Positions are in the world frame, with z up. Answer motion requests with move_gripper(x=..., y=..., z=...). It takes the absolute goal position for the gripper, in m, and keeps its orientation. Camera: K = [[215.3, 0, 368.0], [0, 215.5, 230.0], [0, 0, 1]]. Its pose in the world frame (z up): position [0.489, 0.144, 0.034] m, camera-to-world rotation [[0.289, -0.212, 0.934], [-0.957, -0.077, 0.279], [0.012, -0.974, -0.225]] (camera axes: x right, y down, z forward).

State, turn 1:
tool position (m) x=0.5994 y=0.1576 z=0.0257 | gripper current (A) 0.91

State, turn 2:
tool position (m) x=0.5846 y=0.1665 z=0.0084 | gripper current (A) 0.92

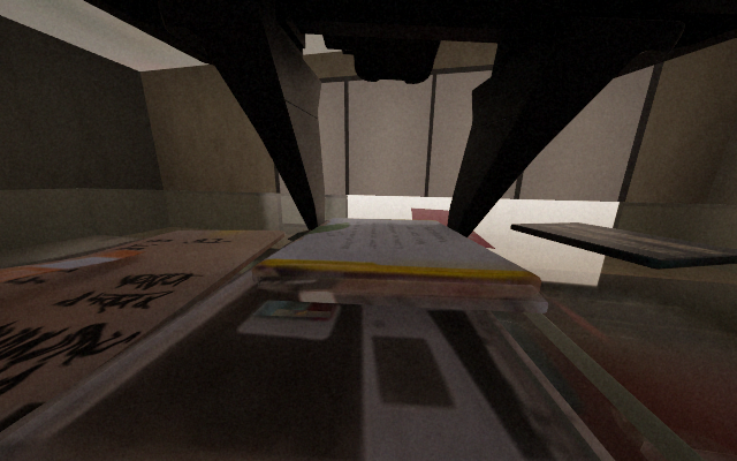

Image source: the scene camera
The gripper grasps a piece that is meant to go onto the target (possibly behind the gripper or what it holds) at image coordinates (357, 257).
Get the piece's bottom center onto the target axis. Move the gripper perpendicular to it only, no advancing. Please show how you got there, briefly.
Now at x=0.5846 y=0.1665 z=0.0084
Move by x=-0.0081 y=0.0087 z=0.0000
x: 0.5846 - 0.0081 = 0.5765
y: 0.1665 + 0.0087 = 0.1752
z: 0.0084 + 0.0000 = 0.0084
Answer: move_gripper(x=0.5765, y=0.1752, z=0.0084)
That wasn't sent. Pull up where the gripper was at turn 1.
x=0.5994 y=0.1576 z=0.0257
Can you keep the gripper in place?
move_gripper(x=0.5846, y=0.1665, z=0.0084)
